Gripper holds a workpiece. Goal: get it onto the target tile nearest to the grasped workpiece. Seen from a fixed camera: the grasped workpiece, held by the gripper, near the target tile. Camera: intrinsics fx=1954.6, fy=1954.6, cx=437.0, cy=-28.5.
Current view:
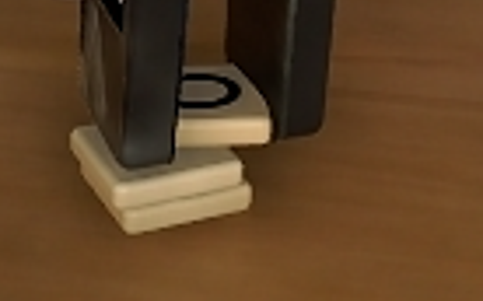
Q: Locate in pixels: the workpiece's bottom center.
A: [198, 117]
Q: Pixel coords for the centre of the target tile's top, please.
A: [156, 143]
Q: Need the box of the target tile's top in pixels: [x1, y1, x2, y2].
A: [67, 102, 247, 188]
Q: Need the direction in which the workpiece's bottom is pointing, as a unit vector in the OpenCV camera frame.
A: [-0.06, 0.92, 0.38]
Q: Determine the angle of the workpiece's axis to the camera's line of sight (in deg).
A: 63°
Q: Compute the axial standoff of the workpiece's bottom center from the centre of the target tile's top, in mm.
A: 1.9 mm
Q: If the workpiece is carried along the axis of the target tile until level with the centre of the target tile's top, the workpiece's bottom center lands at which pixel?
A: [198, 129]
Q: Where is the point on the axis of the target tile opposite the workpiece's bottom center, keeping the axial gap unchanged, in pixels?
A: [156, 130]
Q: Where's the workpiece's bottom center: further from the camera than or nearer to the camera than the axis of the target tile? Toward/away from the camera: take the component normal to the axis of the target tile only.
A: Further
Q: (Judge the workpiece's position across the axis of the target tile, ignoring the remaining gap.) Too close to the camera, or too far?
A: Too far.
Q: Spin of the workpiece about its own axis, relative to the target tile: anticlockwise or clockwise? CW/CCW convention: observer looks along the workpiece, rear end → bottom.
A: Clockwise
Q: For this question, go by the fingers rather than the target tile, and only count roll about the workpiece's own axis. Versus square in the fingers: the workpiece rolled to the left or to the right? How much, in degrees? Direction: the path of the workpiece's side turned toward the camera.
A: Left, 16°
